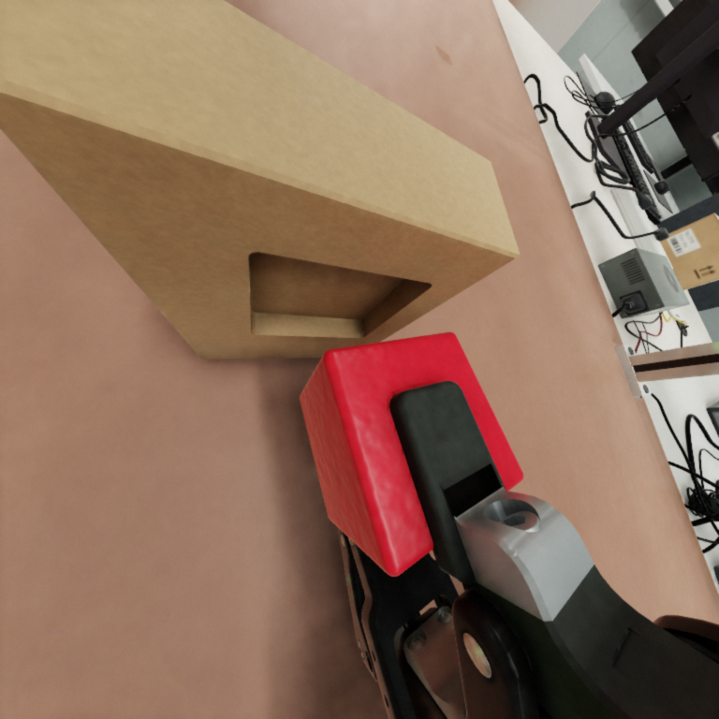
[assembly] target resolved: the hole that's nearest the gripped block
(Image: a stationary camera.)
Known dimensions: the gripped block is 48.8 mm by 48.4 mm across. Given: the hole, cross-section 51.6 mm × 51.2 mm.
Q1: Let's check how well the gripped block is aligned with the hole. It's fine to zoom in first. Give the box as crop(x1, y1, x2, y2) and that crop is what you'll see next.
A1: crop(160, 230, 590, 660)
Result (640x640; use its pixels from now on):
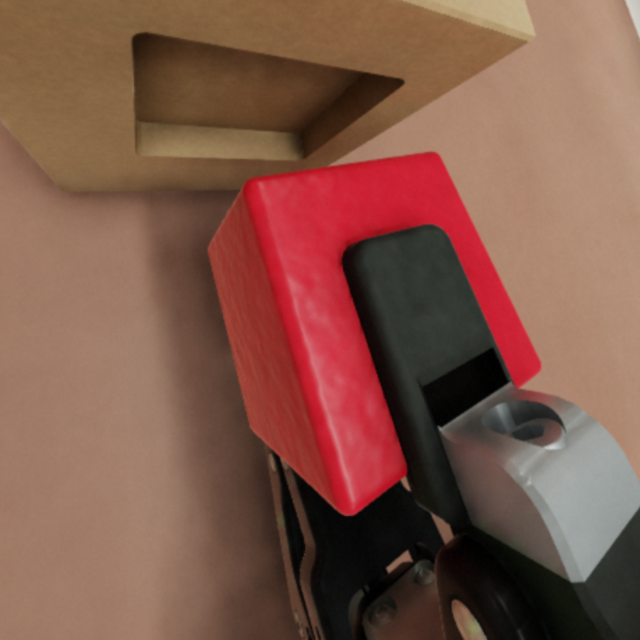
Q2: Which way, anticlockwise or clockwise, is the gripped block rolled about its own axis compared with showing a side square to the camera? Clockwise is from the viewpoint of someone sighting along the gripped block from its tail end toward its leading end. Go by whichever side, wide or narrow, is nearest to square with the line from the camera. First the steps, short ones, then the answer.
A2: Across its leading end, its midline runs from [219, 219] to [379, 187]
Square to the camera, that would run from [223, 231] to [397, 171]
So it's rolled about 30° clockwise
Final answer: clockwise
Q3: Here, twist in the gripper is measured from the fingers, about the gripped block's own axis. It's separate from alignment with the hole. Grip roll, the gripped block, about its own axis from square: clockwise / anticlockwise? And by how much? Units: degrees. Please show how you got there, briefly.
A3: Across its leading end, its midline runs from [219, 219] to [379, 187]
Square in the fingers, that would run from [219, 219] to [379, 187]
So it's rolled about 0°
Final answer: 0°
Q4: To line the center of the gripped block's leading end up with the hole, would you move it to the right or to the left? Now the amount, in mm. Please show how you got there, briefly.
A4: Leading end at [309, 201], hole at [253, 123]
Gap along the axis ≈ 18.7 mm
Pushed straight in, it lands at [301, 135]
Its miss has a component of 46.0 px to the right
Scale that way ≈ 3.86 px/mm
Offset = 46.0 / 3.86 = 11.9 mm
Final answer: left, 11.9 mm
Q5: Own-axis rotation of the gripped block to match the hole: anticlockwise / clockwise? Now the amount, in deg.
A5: clockwise, 1°
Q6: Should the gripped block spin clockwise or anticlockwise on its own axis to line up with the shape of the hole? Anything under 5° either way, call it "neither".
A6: neither
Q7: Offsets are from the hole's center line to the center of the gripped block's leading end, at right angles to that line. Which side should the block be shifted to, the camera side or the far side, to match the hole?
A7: The camera side, 10.9 mm.
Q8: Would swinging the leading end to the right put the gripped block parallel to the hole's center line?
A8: yes
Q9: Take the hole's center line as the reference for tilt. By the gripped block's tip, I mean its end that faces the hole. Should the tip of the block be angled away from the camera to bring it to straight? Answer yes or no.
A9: no
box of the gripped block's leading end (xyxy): [205, 147, 439, 245]
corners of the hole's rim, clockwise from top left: [130, 29], [409, 80], [302, 160], [135, 155]
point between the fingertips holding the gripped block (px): [323, 254]
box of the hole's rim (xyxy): [130, 29, 409, 160]
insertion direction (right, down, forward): [-0.12, -0.97, 0.21]
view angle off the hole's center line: 65°
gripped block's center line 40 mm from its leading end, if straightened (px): [331, 365]
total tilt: 12°
